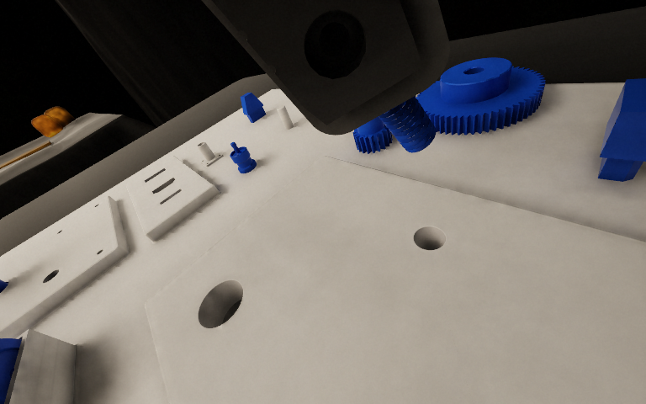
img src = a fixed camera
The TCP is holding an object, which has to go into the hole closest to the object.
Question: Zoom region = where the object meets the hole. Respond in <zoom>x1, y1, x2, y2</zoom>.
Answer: <zoom>300, 50, 570, 320</zoom>
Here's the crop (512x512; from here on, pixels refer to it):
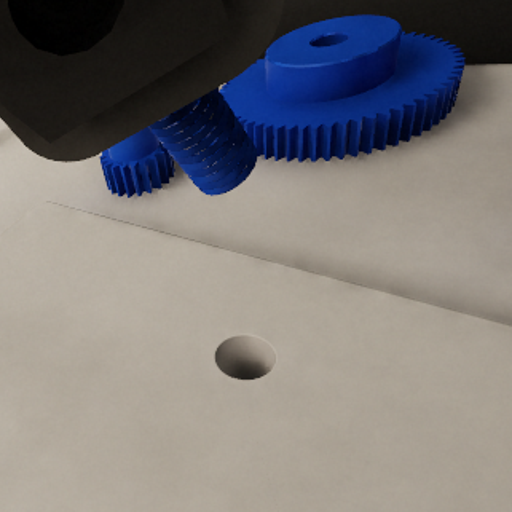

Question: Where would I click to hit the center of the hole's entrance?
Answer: [244, 356]

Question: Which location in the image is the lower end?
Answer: [225, 168]

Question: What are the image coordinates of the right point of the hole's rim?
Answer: [275, 355]

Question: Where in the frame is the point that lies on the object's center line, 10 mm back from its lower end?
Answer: [187, 115]

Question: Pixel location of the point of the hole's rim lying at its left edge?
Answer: [215, 356]

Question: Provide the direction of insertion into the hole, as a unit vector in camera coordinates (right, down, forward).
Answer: [0.32, 0.71, 0.62]

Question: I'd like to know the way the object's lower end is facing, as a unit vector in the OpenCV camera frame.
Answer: [0.67, 0.44, 0.59]

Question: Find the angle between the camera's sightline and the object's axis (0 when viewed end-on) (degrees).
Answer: 48°

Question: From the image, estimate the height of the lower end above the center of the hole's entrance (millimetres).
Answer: 33 mm

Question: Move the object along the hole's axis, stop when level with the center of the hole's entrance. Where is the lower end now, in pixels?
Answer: [241, 335]

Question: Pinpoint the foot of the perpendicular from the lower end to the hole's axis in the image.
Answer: [229, 186]

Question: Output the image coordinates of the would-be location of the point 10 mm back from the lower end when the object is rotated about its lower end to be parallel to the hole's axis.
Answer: [218, 91]

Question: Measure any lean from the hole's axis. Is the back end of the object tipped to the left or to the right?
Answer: left

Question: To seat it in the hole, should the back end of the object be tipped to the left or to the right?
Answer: right

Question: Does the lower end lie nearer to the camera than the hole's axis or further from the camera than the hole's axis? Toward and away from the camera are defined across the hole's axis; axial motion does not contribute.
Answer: further

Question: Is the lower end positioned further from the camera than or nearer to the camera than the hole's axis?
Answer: further

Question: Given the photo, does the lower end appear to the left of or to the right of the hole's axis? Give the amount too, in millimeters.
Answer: 0 mm

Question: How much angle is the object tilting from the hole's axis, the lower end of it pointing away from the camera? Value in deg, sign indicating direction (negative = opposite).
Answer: 15
